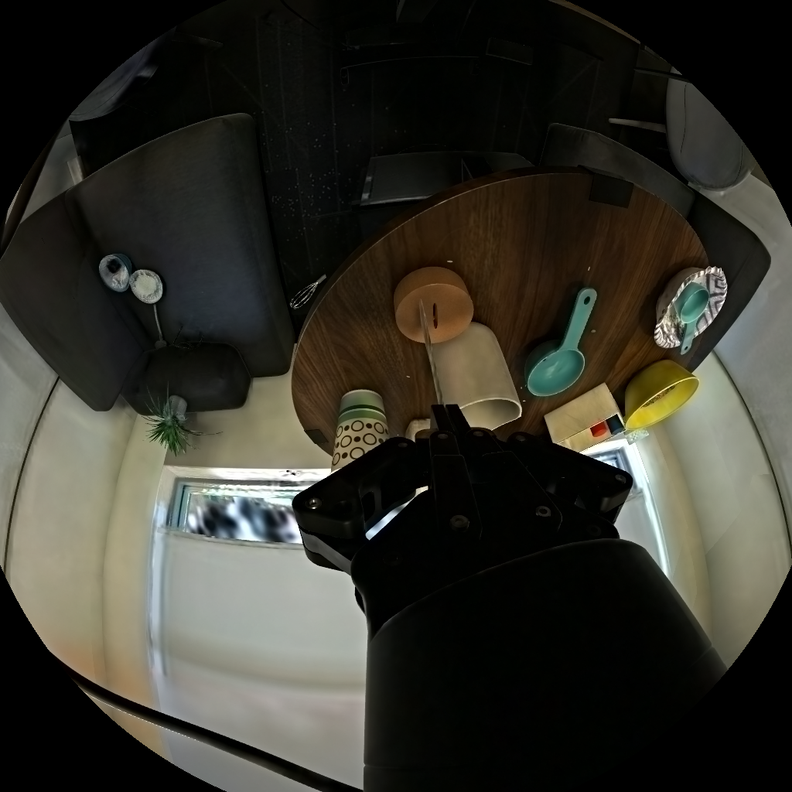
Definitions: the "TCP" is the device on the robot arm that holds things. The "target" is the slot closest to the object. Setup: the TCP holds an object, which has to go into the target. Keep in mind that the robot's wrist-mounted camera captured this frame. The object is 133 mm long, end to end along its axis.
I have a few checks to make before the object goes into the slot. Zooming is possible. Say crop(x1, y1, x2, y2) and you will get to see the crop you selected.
crop(320, 250, 510, 440)
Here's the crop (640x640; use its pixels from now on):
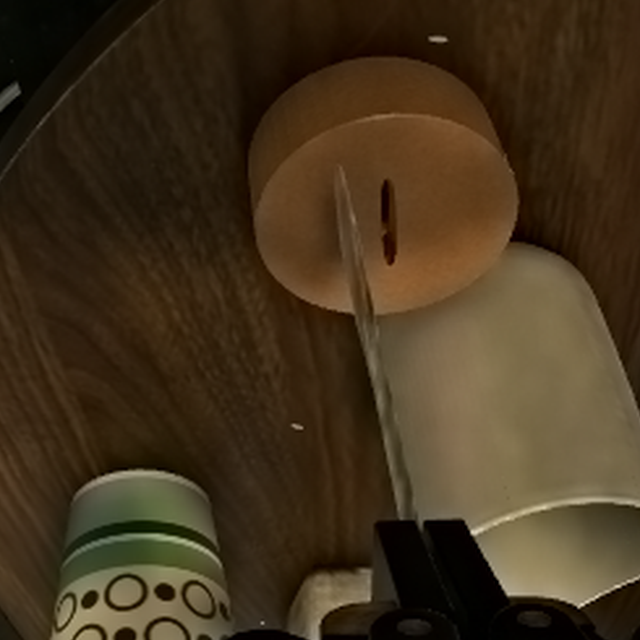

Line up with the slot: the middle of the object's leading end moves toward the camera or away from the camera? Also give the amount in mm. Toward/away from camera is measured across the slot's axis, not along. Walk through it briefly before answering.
Leading end at (343, 216), slot at (389, 223)
Gap along the axis ≈ 8.2 mm
Pushed straight in, it lands at (339, 196)
Its miss has a component of 37.1 px toward the camera
Scale that way ≈ 2.82 px/mm
Offset = 37.1 / 2.82 = 13.2 mm
Final answer: away, 13.2 mm

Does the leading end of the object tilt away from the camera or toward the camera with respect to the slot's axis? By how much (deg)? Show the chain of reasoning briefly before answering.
If it were straight, the object would be seen about 41° from end-on
It's seen about 31° from end-on
Its rear end leans 41 - 31 = 10° toward the camera, so its leading end points away from the camera
Final answer: away, 10°

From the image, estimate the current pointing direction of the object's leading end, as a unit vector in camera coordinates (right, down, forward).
[-0.05, -0.72, 0.69]

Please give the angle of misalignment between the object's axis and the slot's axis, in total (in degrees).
10°
